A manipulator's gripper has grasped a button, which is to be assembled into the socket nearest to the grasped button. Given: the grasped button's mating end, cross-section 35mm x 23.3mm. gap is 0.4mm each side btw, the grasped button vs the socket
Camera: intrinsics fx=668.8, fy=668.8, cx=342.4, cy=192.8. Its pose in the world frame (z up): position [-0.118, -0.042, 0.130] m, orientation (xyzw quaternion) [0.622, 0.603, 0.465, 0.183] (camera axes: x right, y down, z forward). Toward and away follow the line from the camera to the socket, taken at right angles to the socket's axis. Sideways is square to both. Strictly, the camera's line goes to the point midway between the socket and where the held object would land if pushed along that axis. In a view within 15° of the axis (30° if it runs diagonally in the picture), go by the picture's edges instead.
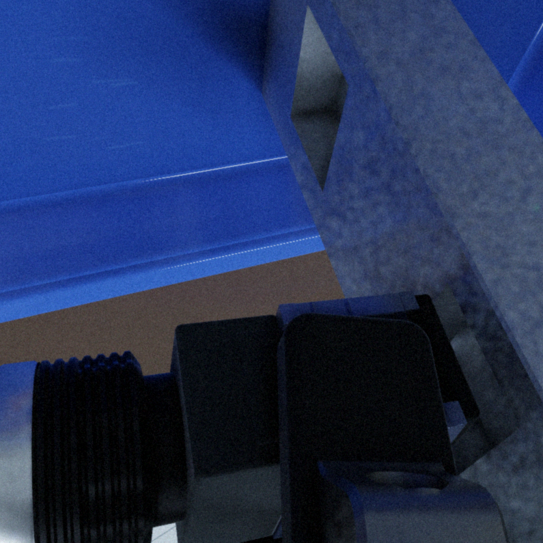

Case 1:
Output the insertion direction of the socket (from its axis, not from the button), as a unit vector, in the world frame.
[0.00, 1.00, 0.00]
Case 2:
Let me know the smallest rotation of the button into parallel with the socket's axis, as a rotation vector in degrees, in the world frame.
[-7, 0, 7]
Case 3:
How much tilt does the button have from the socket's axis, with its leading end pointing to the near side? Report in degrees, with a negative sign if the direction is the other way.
-5
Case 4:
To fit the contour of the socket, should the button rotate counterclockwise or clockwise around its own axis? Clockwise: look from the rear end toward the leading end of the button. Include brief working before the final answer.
Across its leading end, its midline runs from [399, 347] to [442, 463]
Matched to the socket, that would run from [401, 343] to [439, 466]
So it's rolled about 8° counterclockwise
=> Clockwise
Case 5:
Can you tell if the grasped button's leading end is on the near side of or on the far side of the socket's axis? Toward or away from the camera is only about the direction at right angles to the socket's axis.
Far side
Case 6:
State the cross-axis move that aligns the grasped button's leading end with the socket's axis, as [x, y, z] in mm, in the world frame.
[-2.4, 0.0, 0.2]
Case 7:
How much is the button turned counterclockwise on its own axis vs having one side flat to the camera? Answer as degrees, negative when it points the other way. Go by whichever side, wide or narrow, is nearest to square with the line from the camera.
23
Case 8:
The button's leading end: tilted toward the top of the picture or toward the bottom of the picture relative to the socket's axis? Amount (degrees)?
Down, 8 deg
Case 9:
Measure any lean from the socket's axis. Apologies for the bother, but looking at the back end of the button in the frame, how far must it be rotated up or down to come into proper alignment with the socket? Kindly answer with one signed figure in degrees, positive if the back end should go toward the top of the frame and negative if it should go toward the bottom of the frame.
-8°
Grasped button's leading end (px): [419, 402]
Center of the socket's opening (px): [447, 390]
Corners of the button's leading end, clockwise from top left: [430, 291], [484, 414], [410, 503], [373, 393]
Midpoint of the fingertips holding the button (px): [323, 385]
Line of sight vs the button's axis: 64 deg
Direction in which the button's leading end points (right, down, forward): [0.93, -0.04, 0.36]
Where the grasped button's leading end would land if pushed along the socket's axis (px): [443, 393]
